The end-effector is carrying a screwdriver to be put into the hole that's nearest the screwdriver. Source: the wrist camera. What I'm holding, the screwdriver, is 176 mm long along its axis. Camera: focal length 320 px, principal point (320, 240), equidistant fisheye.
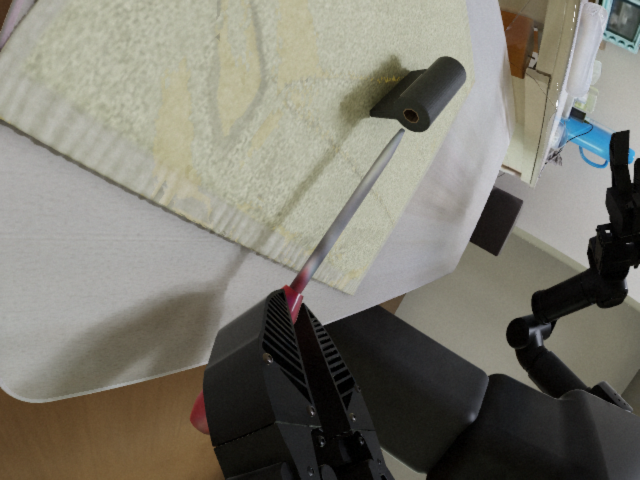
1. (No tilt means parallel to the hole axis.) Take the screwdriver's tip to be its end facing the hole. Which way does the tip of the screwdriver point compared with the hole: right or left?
Left

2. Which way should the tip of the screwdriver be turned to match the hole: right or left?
Right

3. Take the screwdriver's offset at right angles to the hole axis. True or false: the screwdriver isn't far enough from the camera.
False

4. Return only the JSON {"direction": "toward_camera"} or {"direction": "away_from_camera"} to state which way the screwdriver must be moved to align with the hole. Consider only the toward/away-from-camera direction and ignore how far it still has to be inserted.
{"direction": "toward_camera"}

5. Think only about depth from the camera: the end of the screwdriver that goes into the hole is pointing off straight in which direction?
Toward the camera
